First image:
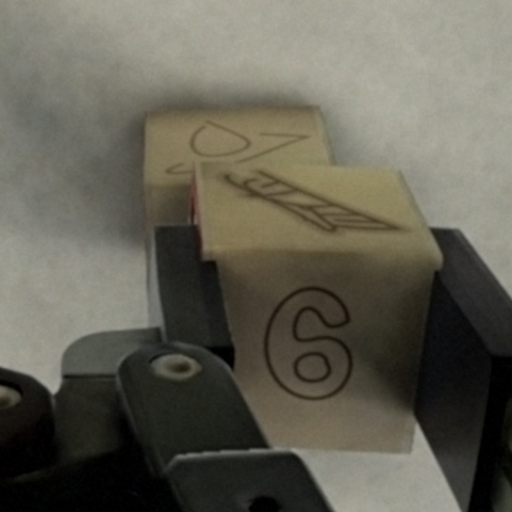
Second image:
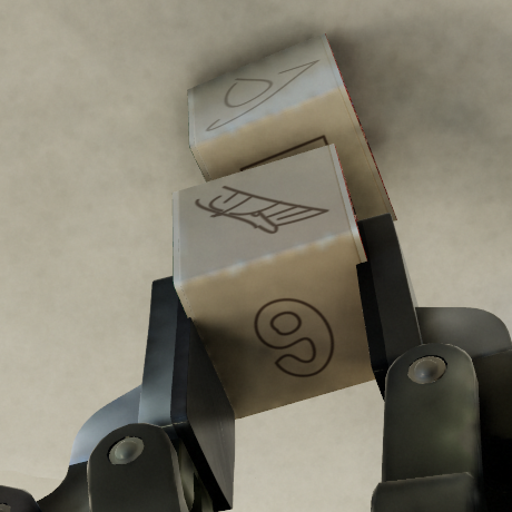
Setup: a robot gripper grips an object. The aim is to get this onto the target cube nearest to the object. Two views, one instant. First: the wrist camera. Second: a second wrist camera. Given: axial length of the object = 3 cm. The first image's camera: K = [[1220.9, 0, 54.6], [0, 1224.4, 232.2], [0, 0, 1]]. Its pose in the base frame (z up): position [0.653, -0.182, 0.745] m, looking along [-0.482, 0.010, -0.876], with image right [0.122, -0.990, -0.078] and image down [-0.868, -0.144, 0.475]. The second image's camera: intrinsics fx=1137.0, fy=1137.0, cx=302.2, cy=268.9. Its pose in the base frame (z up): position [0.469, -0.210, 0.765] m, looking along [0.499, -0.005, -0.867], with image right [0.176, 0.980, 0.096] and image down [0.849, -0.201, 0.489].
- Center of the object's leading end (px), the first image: (285, 254)
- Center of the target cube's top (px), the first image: (240, 266)
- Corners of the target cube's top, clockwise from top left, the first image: (142, 183), (341, 178), (333, 344), (148, 347)
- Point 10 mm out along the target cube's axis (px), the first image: (244, 299)
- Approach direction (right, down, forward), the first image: [0.08, -0.48, 0.88]
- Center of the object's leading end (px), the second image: (277, 234)
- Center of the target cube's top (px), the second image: (296, 185)
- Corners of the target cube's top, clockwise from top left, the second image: (188, 146), (344, 83), (398, 222), (252, 278)
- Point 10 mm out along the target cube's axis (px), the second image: (301, 209)
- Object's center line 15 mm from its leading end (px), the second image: (284, 280)
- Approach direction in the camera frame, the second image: [-0.10, -0.49, 0.87]
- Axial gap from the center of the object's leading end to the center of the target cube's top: 0.0056 m
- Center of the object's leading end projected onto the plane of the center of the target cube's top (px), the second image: (274, 220)
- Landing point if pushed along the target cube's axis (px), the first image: (282, 236)
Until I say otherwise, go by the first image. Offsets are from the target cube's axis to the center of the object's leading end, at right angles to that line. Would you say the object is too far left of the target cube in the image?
No
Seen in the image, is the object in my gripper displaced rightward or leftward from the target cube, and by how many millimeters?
Rightward, 7.0 mm
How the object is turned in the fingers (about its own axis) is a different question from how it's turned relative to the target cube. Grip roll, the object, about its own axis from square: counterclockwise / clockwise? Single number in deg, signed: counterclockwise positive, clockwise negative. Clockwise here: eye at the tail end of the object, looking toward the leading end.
-1
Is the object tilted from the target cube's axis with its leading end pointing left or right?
Left
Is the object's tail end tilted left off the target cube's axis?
No
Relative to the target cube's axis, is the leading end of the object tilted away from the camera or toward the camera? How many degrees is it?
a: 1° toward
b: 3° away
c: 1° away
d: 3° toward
b
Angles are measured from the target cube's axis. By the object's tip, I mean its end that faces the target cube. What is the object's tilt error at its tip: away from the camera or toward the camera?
The tip is off by 3° away from the camera.
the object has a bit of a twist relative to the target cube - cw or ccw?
cw
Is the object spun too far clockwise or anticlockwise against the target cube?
clockwise
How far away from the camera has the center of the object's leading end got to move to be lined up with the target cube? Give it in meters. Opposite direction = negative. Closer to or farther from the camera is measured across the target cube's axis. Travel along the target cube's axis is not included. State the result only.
0.0042
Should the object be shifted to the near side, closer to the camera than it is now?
No
